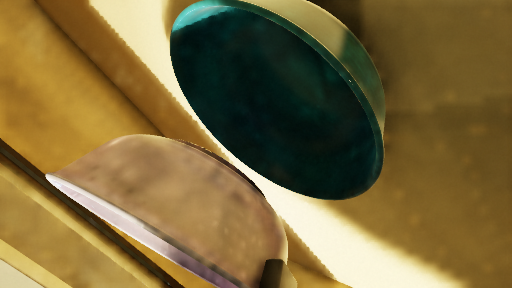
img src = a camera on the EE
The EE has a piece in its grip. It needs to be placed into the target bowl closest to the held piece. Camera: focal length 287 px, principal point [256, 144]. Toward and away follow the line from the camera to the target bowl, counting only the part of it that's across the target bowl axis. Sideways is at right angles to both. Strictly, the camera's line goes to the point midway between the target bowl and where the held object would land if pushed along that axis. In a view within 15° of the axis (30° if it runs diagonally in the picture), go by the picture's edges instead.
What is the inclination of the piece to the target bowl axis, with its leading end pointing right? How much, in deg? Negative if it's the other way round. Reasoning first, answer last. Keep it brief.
Leading end at [212, 179]
30 mm back along its center line: [179, 230]
If it were straight, that would be at [172, 225]
The difference has a component of 8.5 px right
At about 2.07 px/mm, that's 8.5 / 2.07 = 4.1 mm
Its back end leans asin(4.1 / 30) = 8° that way, so its leading end points left
Answer: -8

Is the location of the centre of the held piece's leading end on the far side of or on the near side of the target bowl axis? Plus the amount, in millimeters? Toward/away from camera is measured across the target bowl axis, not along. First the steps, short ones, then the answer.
Leading end at [212, 179], target bowl at [260, 121]
Gap along the axis ≈ 30.6 mm
Pushed straight in, it lands at [246, 140]
Its miss has a component of 23.9 px to the far side
Scale that way ≈ 0.88 px/mm
Offset = 23.9 / 0.88 = 27.2 mm
Answer: 27.2 mm to the far side
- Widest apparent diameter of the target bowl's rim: 244 px
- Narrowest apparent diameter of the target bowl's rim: 131 px
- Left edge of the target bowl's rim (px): [173, 44]
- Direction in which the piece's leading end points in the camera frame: [0.45, -0.76, 0.47]
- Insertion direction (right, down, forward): [0.57, -0.69, 0.45]
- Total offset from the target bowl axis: 27.3 mm
